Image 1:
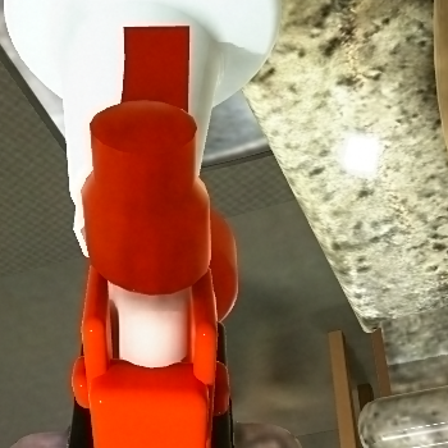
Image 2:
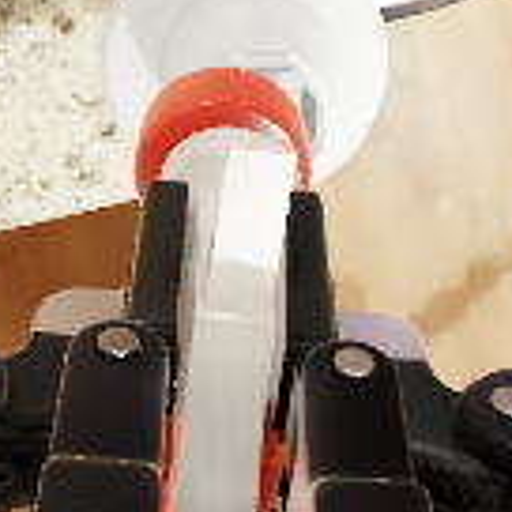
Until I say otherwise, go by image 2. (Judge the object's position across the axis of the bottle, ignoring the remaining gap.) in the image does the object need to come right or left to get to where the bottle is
right
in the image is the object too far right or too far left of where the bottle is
too far left
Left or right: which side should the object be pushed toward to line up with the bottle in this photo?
right
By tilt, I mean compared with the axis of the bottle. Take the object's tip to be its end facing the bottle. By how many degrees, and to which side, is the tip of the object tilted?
2° to the right
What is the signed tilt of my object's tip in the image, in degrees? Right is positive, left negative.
2°
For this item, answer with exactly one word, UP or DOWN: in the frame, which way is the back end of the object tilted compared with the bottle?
DOWN
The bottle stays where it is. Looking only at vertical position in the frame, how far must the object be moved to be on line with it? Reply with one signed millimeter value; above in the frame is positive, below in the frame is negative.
+1.5 mm
